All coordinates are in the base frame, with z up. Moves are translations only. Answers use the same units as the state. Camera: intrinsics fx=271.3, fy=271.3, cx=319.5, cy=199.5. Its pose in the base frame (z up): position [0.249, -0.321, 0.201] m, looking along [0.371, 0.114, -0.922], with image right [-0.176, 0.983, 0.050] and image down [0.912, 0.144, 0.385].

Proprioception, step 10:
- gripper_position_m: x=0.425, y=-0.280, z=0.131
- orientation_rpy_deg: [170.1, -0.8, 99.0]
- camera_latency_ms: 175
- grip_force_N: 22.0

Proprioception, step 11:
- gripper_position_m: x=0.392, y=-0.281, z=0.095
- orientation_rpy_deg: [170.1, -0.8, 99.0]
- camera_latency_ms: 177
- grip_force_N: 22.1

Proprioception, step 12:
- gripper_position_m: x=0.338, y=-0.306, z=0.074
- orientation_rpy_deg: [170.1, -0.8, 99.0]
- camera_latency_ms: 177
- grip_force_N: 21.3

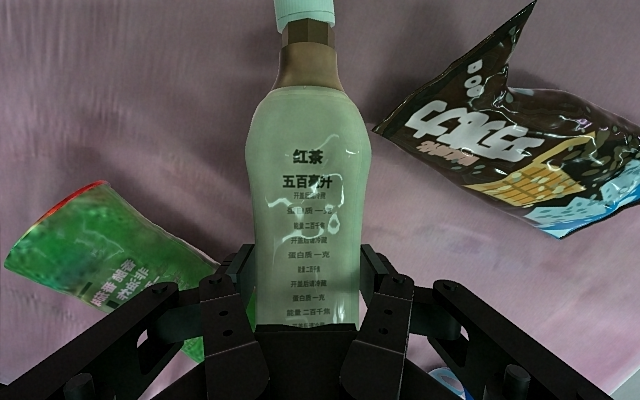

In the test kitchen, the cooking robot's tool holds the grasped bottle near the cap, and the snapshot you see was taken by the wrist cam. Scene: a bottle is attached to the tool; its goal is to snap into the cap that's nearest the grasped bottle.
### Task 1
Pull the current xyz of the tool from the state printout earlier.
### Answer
x=0.338, y=-0.306, z=0.074
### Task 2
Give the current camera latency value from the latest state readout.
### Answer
177 ms
